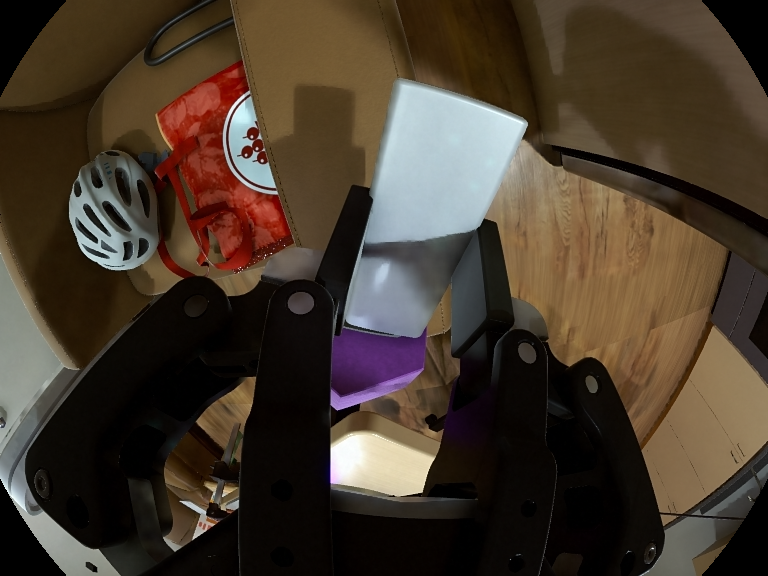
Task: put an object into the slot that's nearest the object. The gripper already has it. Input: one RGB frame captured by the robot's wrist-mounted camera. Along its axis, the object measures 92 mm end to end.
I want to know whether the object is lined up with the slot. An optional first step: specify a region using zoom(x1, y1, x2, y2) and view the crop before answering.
zoom(160, 0, 590, 430)
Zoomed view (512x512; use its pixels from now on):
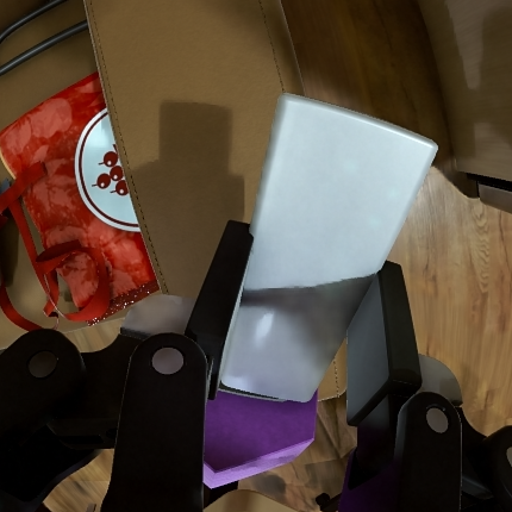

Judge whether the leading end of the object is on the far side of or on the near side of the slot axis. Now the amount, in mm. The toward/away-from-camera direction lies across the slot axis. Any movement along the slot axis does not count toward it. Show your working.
Leading end at [266, 388], slot at [235, 376]
Gap along the axis ≈ 1.1 mm
Pushed straight in, it lands at [265, 389]
Its miss has a component of 2.7 px to the near side
Scale that way ≈ 2.48 px/mm
Offset = 2.7 / 2.48 = 1.1 mm
Final answer: Near side, 1.1 mm

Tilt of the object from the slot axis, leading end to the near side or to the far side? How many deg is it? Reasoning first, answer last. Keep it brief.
If it were straight, the object would be seen about 29° from end-on
It's seen about 35° from end-on
Its tail end leans 35 - 29 = 6° to the far side, so its leading end points to the near side
Final answer: Near side, 6 degrees

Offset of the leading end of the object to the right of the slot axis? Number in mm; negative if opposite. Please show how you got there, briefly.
Leading end at [266, 388], slot at [235, 376]
Gap along the axis ≈ 1.1 mm
Pushed straight in, it lands at [265, 389]
Its miss has a component of 33.1 px right
Scale that way ≈ 2.82 px/mm
Offset = 33.1 / 2.82 = 11.7 mm
Final answer: 11.7
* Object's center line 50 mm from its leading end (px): [306, 276]
